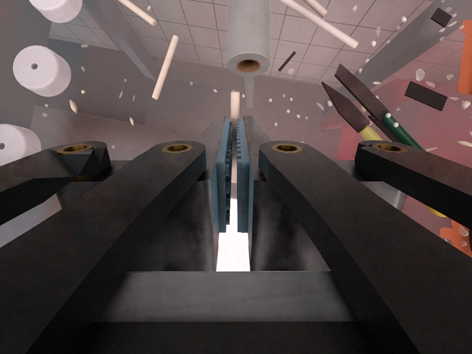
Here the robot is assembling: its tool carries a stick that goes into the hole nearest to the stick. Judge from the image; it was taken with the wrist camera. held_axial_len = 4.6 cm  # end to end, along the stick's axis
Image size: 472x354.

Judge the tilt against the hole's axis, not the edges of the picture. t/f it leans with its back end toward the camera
false

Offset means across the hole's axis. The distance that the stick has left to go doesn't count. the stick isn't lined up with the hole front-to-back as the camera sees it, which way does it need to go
forward, toward the camera

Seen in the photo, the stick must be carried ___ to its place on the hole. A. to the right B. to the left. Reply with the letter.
A
